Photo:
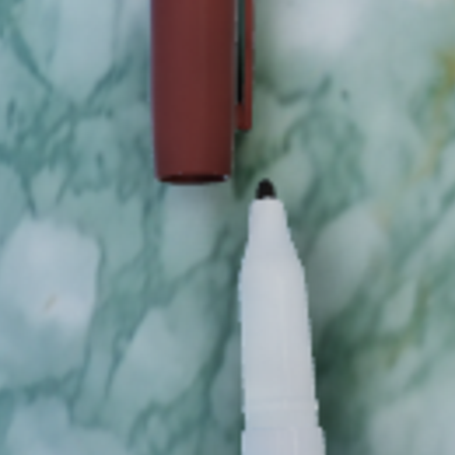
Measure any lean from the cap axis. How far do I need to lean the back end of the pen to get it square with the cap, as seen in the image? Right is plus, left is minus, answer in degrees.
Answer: -3°
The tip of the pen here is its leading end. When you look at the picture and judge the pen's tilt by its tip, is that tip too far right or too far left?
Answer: The tip is too far left.
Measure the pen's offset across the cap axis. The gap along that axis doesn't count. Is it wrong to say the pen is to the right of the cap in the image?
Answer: No
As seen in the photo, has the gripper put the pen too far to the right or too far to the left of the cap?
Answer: It has put it too far to the right.
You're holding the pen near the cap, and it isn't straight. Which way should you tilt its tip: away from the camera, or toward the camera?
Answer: toward
